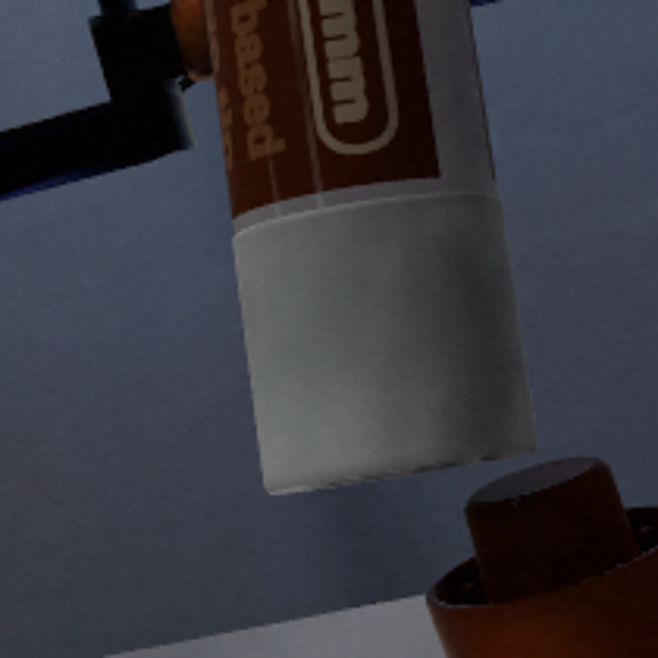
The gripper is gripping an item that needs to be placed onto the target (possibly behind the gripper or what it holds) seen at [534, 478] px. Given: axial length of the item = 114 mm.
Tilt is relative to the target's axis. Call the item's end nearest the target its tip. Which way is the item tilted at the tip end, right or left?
Left
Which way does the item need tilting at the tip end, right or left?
Right
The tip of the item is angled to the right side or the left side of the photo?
It is angled to the left side.
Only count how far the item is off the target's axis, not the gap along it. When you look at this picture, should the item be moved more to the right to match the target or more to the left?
right
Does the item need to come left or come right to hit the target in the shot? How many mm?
Right, 8 mm
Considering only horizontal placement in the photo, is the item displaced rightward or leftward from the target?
It's displaced leftward.
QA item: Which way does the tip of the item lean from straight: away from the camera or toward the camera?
The tip leans 12° toward the camera.
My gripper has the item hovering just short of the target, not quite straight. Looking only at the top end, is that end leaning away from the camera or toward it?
Away from the camera.
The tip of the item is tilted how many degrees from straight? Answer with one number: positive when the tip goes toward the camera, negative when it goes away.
+12°
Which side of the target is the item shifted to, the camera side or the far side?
The camera side, 4 mm.
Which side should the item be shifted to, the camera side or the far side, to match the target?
The far side, 4 mm.
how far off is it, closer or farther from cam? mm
closer, 4 mm
